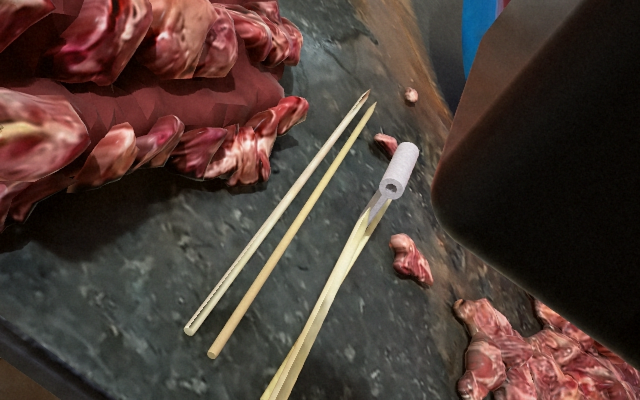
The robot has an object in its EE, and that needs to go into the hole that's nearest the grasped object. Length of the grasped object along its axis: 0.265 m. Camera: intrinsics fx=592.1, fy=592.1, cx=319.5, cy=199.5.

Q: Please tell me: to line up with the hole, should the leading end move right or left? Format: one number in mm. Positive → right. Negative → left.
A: 5.1
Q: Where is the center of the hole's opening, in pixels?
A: (391, 188)
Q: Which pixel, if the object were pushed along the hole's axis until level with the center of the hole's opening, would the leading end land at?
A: (379, 187)
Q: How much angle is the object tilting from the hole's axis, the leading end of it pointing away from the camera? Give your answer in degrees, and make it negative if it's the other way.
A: 4.3
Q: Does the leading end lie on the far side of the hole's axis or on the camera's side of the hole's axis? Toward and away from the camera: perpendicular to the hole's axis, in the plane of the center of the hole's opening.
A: Far side
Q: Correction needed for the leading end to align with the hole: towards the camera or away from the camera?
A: Towards
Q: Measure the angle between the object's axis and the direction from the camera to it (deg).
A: 31.9°
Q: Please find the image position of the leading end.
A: (370, 207)
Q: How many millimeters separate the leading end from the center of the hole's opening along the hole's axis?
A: 18.0 mm
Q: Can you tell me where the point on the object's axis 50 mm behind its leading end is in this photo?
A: (339, 271)
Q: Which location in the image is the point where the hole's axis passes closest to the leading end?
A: (381, 209)
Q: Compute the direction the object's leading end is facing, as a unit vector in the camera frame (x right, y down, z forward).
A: [0.30, -0.47, 0.83]
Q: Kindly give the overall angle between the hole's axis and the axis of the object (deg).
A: 4.3°
